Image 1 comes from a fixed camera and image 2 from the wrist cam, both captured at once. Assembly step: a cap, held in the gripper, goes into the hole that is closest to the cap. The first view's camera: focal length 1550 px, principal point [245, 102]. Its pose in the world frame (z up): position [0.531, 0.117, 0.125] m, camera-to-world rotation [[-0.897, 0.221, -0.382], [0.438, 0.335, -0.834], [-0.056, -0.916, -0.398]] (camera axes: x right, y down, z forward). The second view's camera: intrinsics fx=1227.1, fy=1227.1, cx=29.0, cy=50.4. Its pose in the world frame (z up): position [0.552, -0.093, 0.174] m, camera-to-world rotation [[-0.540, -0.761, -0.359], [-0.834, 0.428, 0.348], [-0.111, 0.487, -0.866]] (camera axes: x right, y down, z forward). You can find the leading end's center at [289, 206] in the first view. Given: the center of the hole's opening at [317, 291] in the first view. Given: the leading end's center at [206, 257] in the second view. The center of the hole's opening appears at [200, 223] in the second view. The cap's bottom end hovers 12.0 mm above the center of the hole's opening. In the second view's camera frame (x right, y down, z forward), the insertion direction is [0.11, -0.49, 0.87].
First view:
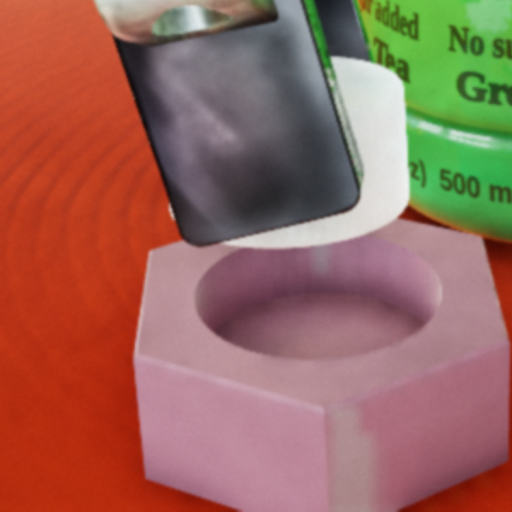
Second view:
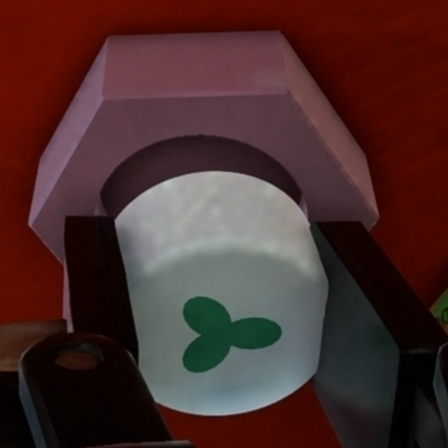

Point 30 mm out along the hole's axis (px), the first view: [308, 78]
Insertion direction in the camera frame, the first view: [0.06, 0.92, 0.40]
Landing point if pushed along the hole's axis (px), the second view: [205, 206]
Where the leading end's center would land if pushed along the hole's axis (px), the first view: [293, 288]
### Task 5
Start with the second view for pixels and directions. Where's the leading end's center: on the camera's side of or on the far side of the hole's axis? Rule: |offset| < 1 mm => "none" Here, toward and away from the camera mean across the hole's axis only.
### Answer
Camera's side
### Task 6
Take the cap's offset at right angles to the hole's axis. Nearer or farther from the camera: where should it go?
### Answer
farther
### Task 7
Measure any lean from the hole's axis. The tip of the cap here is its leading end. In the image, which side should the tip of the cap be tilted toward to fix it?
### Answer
Right
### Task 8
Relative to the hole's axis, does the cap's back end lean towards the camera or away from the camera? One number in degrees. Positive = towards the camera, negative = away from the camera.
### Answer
0.9
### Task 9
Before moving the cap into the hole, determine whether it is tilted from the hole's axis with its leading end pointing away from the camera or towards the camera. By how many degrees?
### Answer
0.9° away
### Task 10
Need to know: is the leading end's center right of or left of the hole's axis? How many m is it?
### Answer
0.001 m right
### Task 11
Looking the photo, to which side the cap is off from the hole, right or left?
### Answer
Right
